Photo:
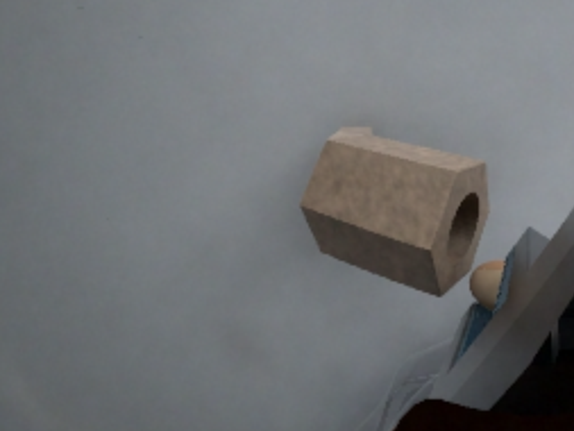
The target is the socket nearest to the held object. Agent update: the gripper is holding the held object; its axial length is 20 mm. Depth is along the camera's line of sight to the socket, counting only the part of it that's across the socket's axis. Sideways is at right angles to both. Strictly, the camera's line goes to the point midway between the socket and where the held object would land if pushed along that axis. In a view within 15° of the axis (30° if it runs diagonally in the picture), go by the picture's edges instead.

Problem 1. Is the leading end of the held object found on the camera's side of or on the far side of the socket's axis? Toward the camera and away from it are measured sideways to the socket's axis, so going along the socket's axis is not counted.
Far side
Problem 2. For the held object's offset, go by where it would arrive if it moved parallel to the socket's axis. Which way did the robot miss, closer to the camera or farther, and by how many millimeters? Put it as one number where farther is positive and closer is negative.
+6.2 mm
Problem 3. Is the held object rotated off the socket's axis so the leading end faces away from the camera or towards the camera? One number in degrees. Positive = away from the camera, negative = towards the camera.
2
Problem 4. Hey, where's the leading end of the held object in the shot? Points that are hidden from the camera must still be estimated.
(471, 276)
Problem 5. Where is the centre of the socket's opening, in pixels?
(464, 227)
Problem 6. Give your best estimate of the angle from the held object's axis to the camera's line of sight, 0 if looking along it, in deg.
71 degrees
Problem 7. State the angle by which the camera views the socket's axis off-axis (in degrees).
70 degrees
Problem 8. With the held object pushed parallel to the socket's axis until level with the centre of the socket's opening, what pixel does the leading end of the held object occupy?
(460, 273)
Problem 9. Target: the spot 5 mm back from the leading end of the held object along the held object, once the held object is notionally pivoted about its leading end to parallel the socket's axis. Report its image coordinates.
(490, 282)
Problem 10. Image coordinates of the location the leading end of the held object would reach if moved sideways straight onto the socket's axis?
(476, 231)
